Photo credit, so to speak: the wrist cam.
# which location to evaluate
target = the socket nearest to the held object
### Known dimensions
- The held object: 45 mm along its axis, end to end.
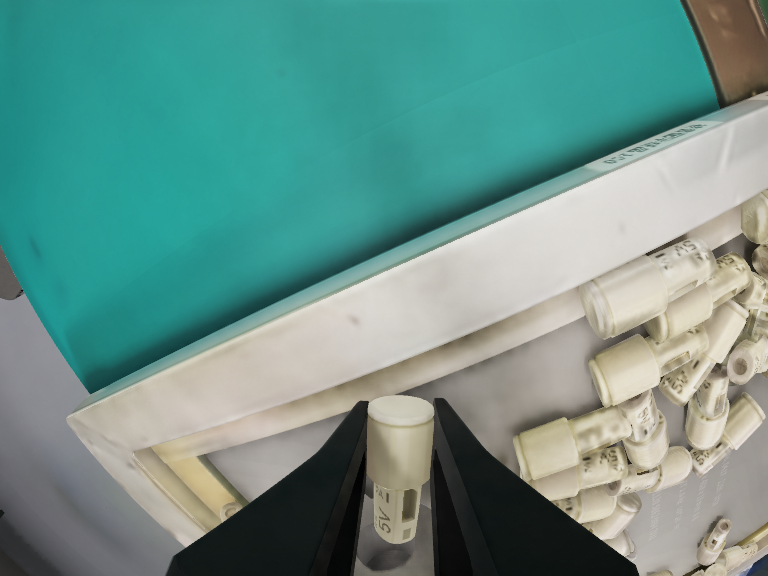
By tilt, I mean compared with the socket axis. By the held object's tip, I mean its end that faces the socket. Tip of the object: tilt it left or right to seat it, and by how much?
Right by 12°
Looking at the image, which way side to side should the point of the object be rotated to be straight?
Right
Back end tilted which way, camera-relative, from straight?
Away from the camera.
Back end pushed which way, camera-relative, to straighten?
Toward the camera.
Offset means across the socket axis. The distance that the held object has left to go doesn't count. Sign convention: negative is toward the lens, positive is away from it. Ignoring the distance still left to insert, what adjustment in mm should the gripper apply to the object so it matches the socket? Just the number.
5.1
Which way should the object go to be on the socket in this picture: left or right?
left
